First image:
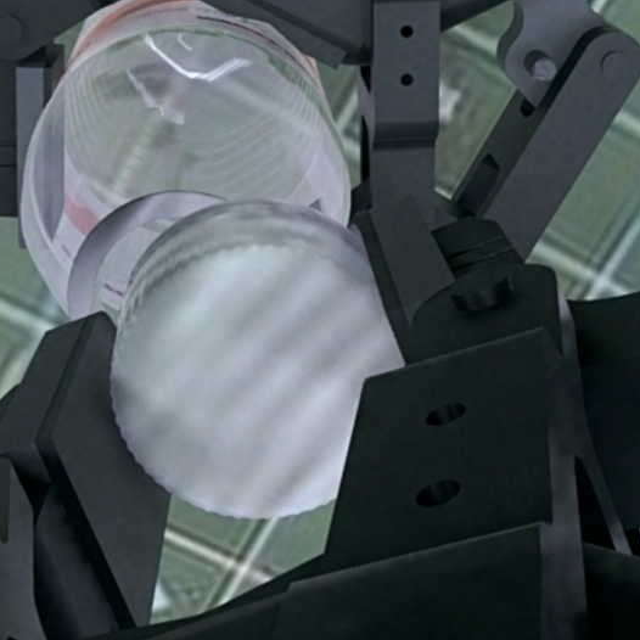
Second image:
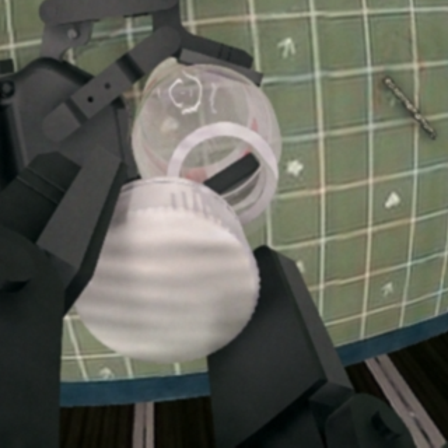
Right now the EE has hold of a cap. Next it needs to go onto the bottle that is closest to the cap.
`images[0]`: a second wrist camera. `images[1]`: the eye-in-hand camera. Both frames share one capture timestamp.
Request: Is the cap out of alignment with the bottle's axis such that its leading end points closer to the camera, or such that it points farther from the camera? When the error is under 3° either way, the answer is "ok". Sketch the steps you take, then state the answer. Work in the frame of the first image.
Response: If it were straight, the cap would be seen about 24° from end-on
It's seen about 24° from end-on
Its back end leans 24 - 24 = 0°
=> ok
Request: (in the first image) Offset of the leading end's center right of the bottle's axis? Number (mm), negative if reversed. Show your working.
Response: Leading end at (256, 327), bottle at (180, 300)
Gap along the axis ≈ 43.6 mm
Pushed straight on, it lands at (247, 204)
Its miss has a component of 66.8 px right
Scale that way ≈ 6.84 px/mm
Offset = 66.8 / 6.84 = 9.8 mm
=> 9.8
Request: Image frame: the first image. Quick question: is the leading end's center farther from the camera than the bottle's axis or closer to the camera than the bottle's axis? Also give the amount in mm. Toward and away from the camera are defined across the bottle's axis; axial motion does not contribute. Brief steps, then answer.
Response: The first image: leading end at (256, 327), bottle at (180, 300)
The second image: leading end at (164, 252), bottle at (223, 179)
Let g be the gap along the axis, d the offset away from the first image's camera, and s the offset to the right in the first image
s ≈ 9.8 mm
In the first image it looks 2.6 mm out along the axis: 0.39 g + 0.92 d - 0.06 s = 2.6
In the second image it looks -16.3 mm across the axis (right is positive): 0.99 d - 0.17 s = -16.3
Solving: g = 43.0 mm, d = -14.8 mm
=> Closer, 14.8 mm
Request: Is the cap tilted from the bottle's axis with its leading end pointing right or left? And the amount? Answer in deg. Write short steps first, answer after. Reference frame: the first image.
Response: Leading end at (256, 327)
10 mm back along its center line: (259, 365)
If it were straight, that would be at (258, 365)
The difference has a component of 0.1 px right
At about 9.34 px/mm, that's 0.1 / 9.34 = 0.0 mm
Its back end leans asin(0.0 / 10) = 0° that way
=> 0°
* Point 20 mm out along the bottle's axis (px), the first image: (176, 358)
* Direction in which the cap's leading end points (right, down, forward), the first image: [-0.03, -0.28, 0.96]
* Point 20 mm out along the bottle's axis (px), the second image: (234, 203)
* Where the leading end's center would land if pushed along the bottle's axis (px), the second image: (162, 181)
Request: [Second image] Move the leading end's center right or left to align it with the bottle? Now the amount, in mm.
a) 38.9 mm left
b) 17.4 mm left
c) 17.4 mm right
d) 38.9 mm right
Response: c
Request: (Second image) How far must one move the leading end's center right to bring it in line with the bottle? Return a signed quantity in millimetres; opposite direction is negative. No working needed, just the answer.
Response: 17.4
